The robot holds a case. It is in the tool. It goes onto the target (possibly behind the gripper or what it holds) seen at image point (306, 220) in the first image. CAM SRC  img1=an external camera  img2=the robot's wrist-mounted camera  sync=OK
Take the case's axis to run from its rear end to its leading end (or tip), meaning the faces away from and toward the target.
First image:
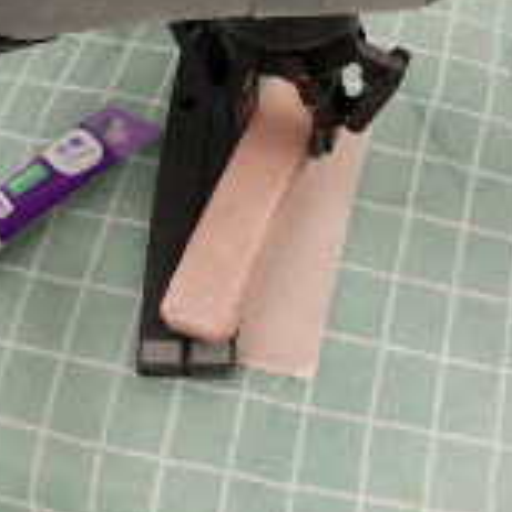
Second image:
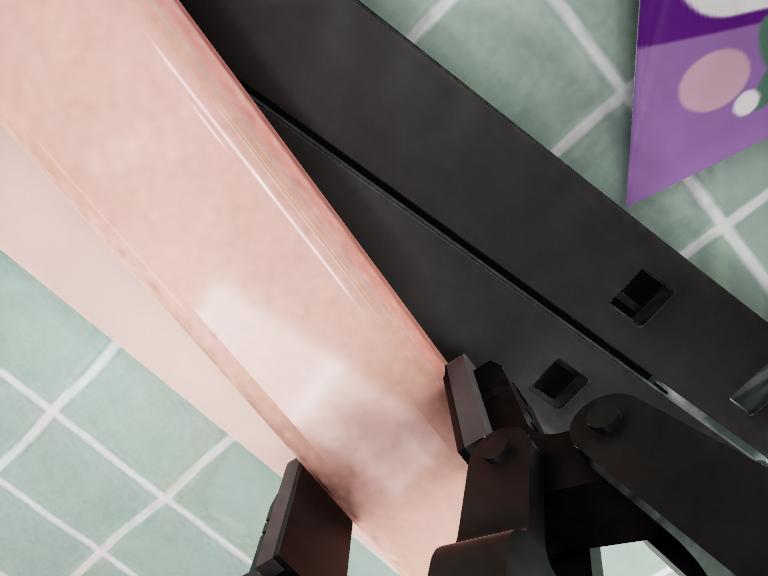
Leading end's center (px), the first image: (255, 194)
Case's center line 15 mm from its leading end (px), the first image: (254, 183)
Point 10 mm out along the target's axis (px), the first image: (306, 213)
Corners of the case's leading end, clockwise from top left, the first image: (284, 71), (344, 90), (227, 348), (158, 323)
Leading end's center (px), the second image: (296, 300)
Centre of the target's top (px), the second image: (228, 345)
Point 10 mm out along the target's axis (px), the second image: (216, 361)
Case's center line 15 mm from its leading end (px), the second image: (283, 321)
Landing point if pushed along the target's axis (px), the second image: (307, 279)
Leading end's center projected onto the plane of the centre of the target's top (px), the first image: (256, 207)
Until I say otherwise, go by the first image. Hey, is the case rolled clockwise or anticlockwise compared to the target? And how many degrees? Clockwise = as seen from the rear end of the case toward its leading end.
Clockwise, 9°
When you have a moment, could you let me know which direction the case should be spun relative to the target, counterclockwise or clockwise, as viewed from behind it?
Counterclockwise
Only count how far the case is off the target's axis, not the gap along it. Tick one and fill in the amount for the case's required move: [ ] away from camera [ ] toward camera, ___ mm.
Toward camera, 9.7 mm
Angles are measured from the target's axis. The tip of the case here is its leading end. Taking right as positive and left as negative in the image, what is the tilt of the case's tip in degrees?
2°
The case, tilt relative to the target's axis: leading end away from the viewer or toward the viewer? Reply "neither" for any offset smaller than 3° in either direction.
neither
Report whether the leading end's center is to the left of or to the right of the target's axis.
Left
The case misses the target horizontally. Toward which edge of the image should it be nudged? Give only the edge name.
right
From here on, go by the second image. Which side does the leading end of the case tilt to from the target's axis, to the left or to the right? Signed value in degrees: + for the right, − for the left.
0
